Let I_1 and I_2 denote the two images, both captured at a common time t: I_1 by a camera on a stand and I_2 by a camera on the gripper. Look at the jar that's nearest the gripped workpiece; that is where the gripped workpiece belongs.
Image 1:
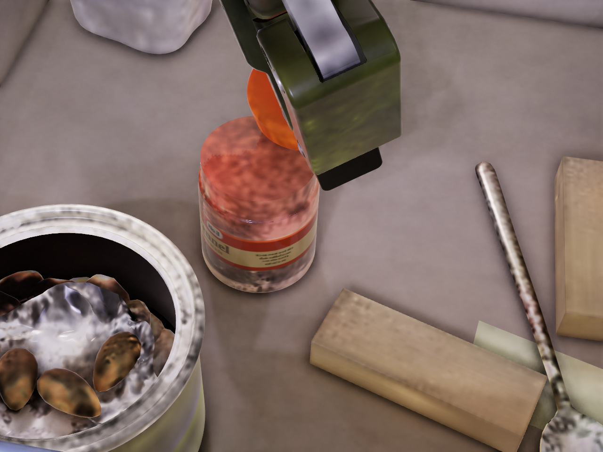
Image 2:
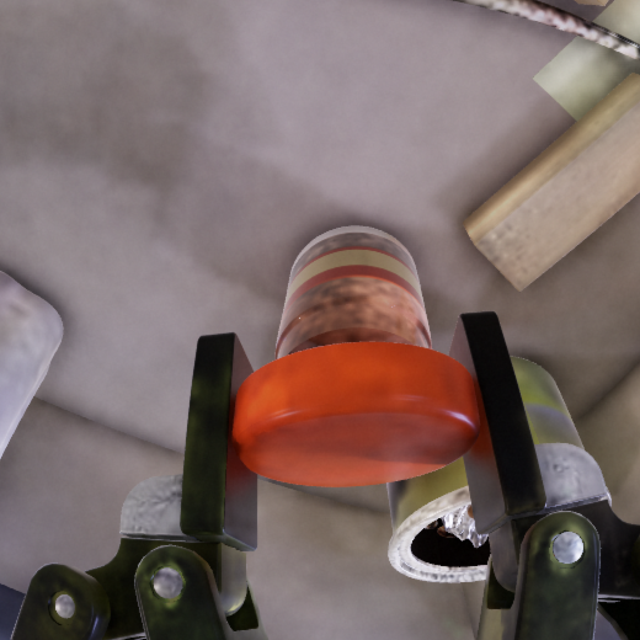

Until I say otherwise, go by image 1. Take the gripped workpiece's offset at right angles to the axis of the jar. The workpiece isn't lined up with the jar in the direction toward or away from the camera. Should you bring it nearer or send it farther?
Nearer
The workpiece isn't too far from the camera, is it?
Yes, it is.
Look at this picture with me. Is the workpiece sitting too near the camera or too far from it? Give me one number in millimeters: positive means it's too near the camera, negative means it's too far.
-6.7 mm
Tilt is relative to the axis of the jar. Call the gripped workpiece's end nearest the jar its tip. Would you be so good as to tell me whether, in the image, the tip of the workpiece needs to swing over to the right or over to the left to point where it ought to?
It needs to swing 15.4° over to the left.
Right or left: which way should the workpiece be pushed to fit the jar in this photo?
It should be pushed to the left.
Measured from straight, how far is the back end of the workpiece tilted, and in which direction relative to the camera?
6.9°, toward the camera
